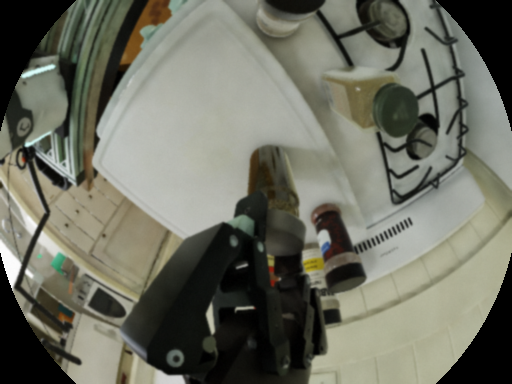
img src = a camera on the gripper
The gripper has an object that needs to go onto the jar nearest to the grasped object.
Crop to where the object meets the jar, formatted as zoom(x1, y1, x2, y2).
zoom(210, 150, 320, 260)
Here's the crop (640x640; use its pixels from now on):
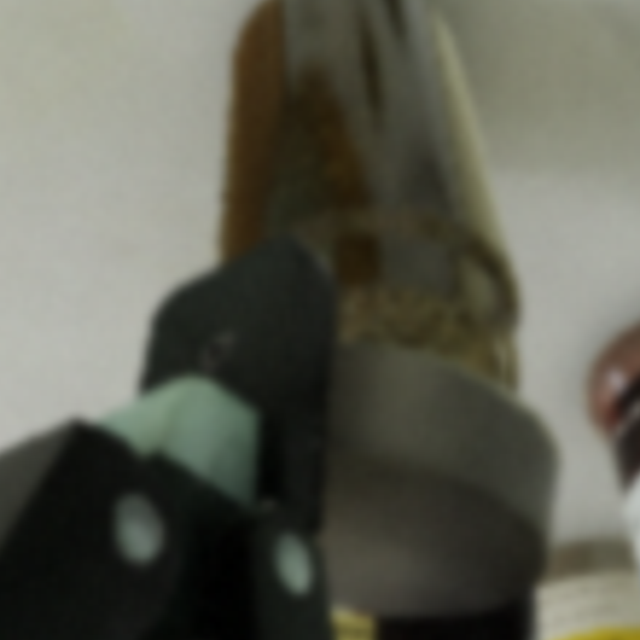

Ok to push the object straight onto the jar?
Not yet. Tilt the object's tail end 14° right and 8° to the near side, pivoting on its leading end. Move the object 2.2 mm to the far side. Then guide it straight on.
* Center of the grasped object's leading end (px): [378, 448]
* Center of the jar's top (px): [374, 393]
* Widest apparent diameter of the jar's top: 295 px
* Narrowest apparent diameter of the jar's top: 199 px
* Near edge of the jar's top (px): [364, 282]
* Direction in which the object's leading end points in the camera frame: [0.23, -0.74, 0.63]
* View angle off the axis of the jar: 48°
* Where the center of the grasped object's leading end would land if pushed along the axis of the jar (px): [372, 382]
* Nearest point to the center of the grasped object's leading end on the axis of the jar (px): [380, 459]
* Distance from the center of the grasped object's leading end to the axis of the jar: 2.2 mm
